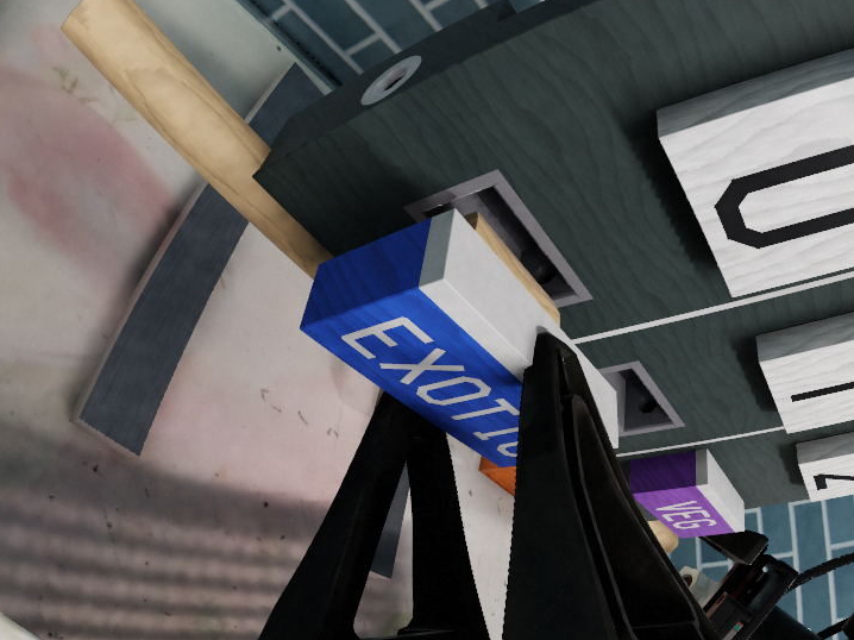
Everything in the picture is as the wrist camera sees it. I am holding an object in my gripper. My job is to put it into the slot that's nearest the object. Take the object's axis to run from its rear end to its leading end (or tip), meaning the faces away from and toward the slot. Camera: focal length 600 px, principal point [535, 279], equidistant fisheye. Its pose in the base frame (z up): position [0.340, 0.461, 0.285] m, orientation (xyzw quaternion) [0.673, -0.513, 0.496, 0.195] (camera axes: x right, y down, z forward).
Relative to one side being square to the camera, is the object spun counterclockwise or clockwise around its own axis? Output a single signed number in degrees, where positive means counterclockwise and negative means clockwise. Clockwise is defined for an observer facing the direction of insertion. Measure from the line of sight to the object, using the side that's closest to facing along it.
+35

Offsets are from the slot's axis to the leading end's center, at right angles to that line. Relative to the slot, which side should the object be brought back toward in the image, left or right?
Right

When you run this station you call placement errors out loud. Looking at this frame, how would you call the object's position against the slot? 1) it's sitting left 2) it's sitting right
1

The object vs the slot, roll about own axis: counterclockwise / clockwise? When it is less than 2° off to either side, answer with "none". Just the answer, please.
none

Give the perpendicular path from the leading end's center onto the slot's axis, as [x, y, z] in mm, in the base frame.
[-0.9, -3.7, -0.2]

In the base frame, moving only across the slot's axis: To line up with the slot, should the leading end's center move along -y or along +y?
-y

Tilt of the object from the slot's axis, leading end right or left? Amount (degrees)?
Left, 5°

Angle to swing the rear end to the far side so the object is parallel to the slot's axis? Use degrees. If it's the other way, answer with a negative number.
0

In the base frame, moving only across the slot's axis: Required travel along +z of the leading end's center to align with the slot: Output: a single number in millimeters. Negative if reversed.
0

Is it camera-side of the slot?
Yes.

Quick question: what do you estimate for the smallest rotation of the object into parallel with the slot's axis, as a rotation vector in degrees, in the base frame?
[-1, -3, -3]
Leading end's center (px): [491, 268]
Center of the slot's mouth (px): [503, 254]
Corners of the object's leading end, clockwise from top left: [418, 231], [477, 208], [556, 301], [502, 317]
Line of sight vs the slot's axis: 49°
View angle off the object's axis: 51°
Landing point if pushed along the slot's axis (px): [496, 245]
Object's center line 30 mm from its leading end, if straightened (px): [470, 373]
